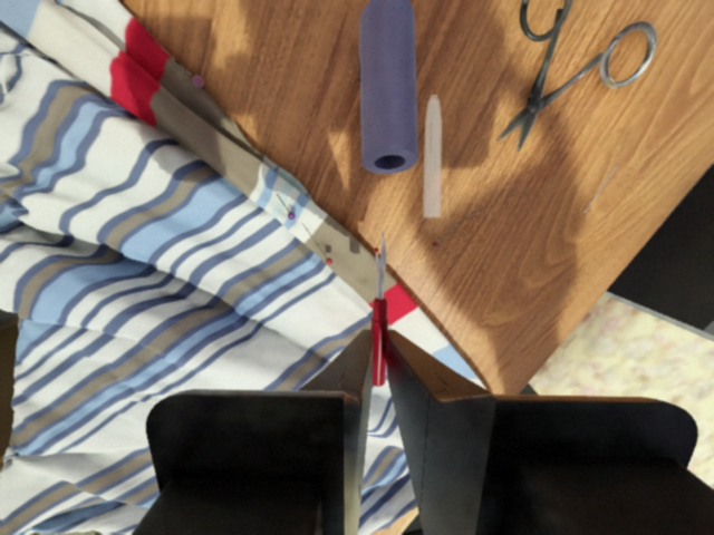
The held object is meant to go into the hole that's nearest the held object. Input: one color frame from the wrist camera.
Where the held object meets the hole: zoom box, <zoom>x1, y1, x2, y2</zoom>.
<zoom>260, 70, 480, 290</zoom>
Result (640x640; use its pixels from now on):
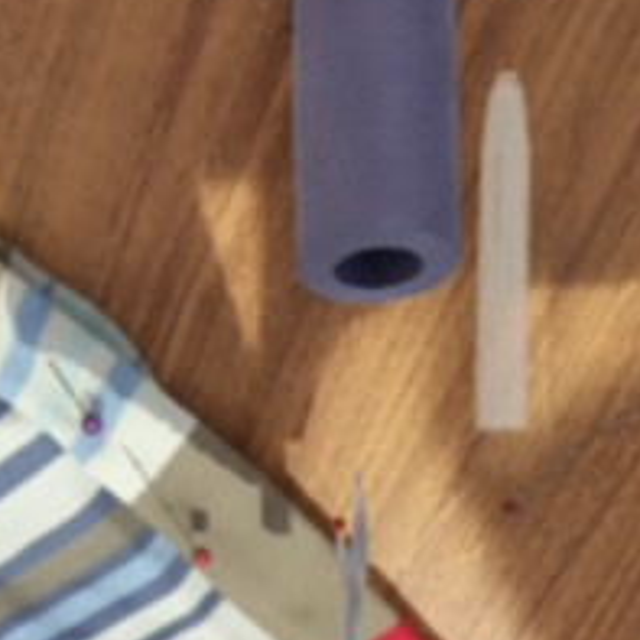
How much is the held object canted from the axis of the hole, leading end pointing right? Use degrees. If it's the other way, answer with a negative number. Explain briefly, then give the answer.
Leading end at (357, 467)
20 mm back along its center line: (353, 612)
If it were straight, that would be at (361, 618)
The difference has a component of 8.4 px left
At about 7.42 px/mm, that's 8.4 / 7.42 = 1.1 mm
Its rear end leans asin(1.1 / 20) = 3° that way, so its leading end points right
Answer: 3
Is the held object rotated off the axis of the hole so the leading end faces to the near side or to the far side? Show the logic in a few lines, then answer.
If it were straight, the held object would be seen about 80° from end-on
It's seen about 95° from end-on
Its rear end leans 95 - 80 = 15° to the far side, so its leading end points to the near side
Answer: near side
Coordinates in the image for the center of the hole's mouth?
(377, 269)
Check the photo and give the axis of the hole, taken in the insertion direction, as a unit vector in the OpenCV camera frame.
[-0.02, -1.00, 0.02]
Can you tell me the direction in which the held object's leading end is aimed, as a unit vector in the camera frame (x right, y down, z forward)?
[0.01, -0.97, -0.23]
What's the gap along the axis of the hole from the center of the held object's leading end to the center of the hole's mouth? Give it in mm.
25.5 mm
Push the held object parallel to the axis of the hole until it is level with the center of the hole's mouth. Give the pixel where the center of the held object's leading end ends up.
(353, 277)
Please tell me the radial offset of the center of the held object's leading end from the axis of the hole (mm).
3.5 mm
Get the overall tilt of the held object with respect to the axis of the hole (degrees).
15°
